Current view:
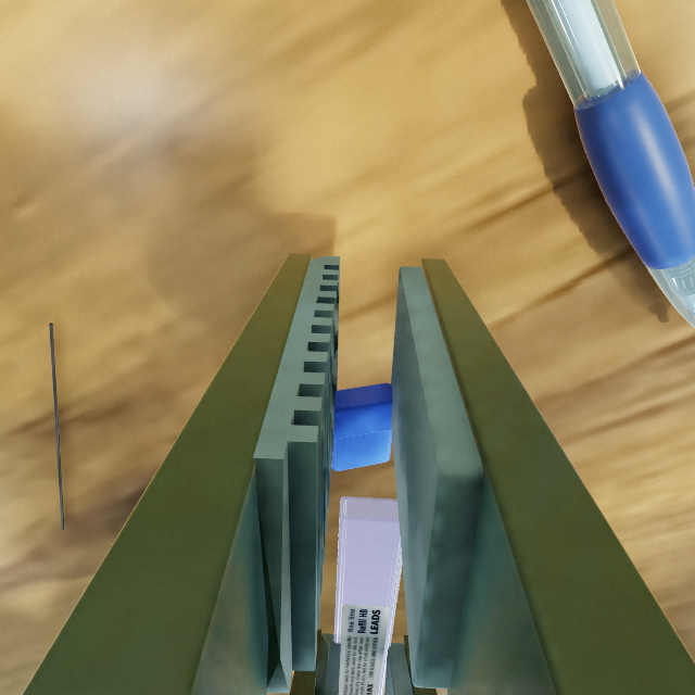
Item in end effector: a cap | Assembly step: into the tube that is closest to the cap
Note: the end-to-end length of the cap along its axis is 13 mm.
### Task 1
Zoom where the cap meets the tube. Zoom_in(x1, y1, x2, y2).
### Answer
zoom_in(290, 330, 510, 550)
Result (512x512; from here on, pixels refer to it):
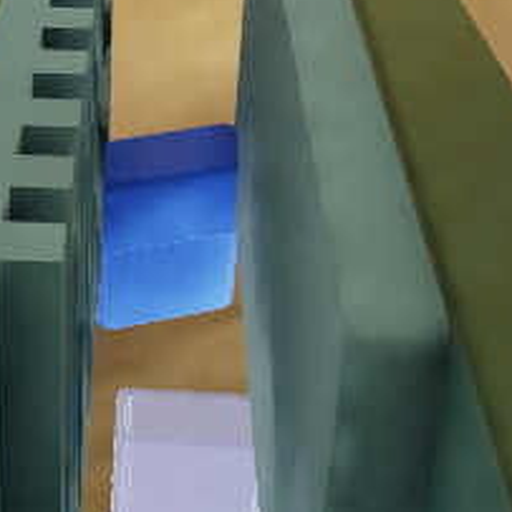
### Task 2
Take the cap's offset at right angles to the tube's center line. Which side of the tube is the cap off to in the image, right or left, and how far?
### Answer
Left, 2.9 mm
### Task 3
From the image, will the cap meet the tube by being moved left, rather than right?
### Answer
No
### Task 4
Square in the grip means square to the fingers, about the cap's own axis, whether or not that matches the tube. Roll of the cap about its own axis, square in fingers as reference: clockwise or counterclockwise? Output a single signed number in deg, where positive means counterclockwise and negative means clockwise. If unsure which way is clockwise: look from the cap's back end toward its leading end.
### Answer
18
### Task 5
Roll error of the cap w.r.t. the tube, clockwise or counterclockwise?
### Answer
Counterclockwise
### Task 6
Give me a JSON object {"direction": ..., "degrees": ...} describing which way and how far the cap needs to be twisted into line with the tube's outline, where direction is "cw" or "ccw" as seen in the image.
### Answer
{"direction": "cw", "degrees": 18}
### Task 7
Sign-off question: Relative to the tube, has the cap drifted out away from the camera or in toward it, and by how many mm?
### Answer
Out away from the camera, 4.6 mm
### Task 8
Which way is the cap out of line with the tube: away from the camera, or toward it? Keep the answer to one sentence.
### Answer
It is out of line away from the camera.
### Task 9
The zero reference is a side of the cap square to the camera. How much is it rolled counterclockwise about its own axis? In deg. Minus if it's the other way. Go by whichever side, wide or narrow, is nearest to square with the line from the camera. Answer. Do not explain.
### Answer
19
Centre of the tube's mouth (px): (195, 418)
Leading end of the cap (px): (160, 303)
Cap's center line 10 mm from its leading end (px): (166, 186)
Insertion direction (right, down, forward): [-0.03, 0.84, 0.54]
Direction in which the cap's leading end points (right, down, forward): [-0.03, 0.84, 0.54]
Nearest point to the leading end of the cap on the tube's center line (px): (200, 357)
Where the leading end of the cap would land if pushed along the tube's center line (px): (157, 363)
